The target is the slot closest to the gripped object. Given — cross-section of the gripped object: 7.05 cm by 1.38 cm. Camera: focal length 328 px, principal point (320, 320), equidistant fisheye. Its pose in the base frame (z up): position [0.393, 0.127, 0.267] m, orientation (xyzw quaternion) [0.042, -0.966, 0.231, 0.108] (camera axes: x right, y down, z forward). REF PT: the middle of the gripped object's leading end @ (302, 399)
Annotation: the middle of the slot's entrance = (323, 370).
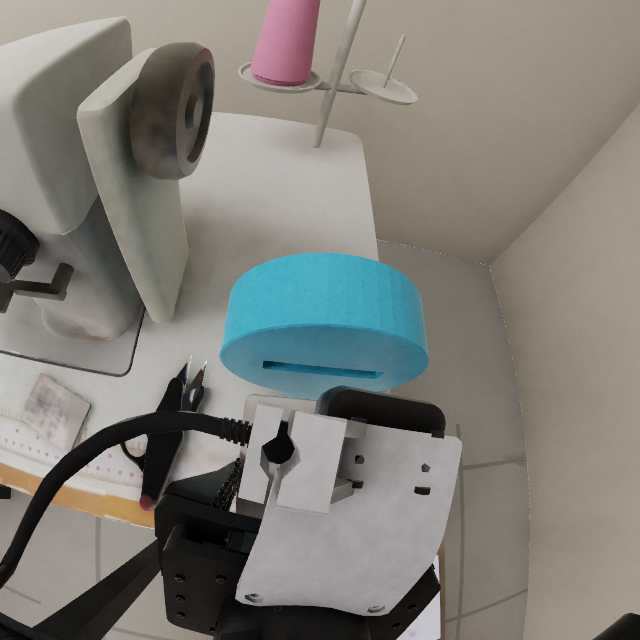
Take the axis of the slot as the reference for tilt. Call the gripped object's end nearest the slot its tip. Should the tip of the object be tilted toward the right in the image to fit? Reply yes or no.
no
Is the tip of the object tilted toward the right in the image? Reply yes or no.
yes
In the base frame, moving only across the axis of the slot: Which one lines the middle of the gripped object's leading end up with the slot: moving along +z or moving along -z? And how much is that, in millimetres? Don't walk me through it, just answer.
19.3 mm +z
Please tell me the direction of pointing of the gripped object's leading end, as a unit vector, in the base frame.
[0.00, -0.98, 0.17]
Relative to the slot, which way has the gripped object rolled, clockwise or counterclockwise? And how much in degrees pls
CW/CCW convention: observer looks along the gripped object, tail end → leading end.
2 degrees counterclockwise
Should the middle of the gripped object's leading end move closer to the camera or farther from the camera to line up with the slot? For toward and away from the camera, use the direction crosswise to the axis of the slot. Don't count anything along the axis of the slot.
Closer
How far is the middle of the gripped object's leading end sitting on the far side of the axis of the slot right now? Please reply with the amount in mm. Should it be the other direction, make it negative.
17.2
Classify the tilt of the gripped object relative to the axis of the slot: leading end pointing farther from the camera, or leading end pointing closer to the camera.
Closer
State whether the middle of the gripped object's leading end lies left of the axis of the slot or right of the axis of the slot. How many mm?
12.1 mm left
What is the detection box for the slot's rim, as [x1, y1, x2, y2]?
[262, 360, 385, 379]
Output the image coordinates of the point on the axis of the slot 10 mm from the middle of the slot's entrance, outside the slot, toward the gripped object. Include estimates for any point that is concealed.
(323, 387)
